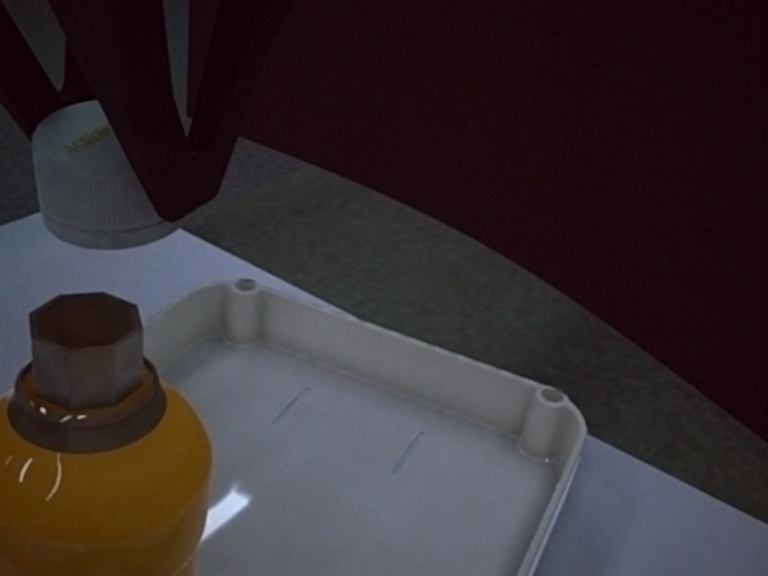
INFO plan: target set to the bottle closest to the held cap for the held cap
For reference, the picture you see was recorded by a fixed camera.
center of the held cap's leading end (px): [118, 210]
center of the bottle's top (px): [86, 320]
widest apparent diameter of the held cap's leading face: 151 px
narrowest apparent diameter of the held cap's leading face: 76 px
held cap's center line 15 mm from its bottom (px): [110, 147]
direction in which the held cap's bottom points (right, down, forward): [-0.06, 0.80, 0.59]
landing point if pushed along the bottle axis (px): [120, 320]
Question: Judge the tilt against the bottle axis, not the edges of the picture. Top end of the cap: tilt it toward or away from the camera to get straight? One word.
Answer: away
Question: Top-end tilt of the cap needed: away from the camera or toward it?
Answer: The top end needs tilting 4° away from the camera.
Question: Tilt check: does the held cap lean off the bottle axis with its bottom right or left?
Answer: right
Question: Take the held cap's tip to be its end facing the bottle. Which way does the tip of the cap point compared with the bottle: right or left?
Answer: Right
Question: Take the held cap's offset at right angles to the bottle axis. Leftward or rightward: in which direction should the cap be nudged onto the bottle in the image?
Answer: Leftward
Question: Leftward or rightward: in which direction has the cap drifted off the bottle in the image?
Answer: Rightward
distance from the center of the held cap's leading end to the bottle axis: 7.4 mm
